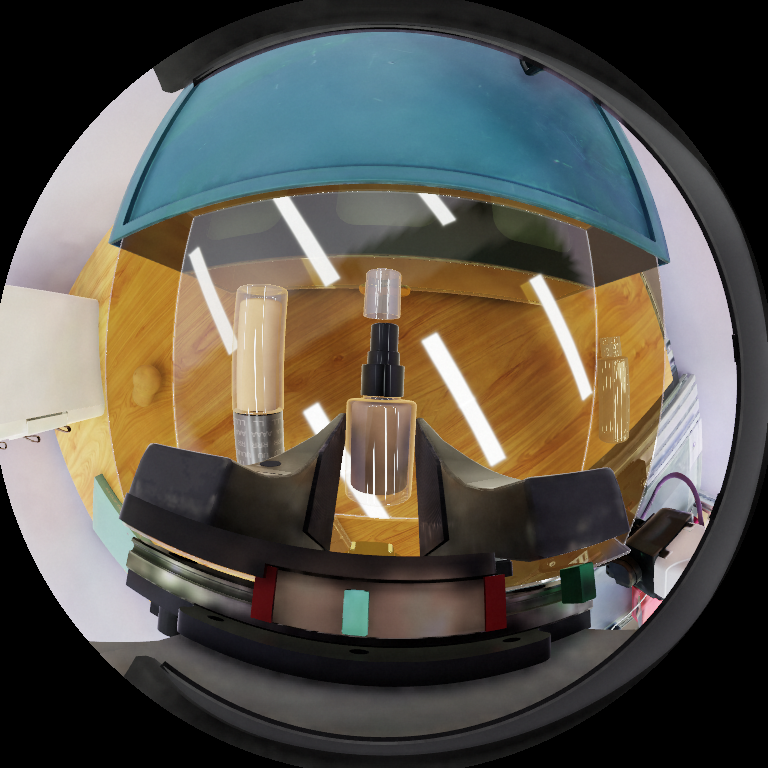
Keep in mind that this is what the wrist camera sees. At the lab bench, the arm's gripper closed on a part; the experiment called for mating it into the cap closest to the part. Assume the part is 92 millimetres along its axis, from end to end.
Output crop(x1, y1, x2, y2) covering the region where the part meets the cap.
crop(300, 240, 470, 410)
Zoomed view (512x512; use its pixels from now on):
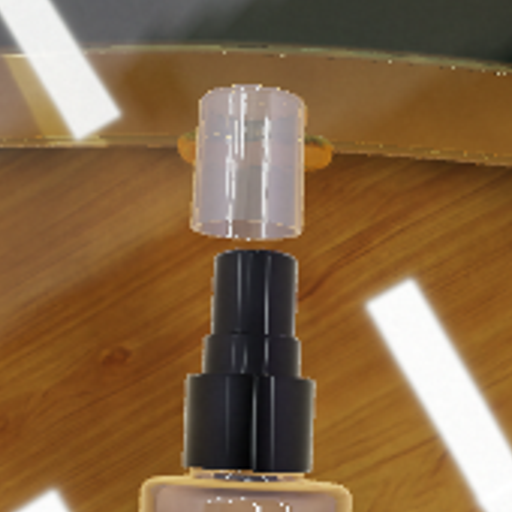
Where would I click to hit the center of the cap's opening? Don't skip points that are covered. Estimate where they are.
(246, 230)
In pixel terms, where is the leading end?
(255, 257)
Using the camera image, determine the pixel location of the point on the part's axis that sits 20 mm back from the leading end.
(251, 369)
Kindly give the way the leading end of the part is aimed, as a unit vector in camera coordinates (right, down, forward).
[0.04, -1.00, 0.00]
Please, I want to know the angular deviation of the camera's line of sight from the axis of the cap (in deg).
80.1
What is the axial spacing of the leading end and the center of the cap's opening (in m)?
0.0044
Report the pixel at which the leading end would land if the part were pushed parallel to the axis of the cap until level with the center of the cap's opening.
(256, 233)
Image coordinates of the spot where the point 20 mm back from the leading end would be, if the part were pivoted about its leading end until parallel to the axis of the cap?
(251, 369)
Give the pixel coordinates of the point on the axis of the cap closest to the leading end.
(245, 254)
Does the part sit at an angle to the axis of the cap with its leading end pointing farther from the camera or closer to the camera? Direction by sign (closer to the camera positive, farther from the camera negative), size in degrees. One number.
-4.3
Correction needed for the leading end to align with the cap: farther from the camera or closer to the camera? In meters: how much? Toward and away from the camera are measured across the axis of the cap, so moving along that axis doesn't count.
Hard to tell from this view: somewhere between 0.0070 m closer and 0.0060 m farther. A closer look or another angle would help.
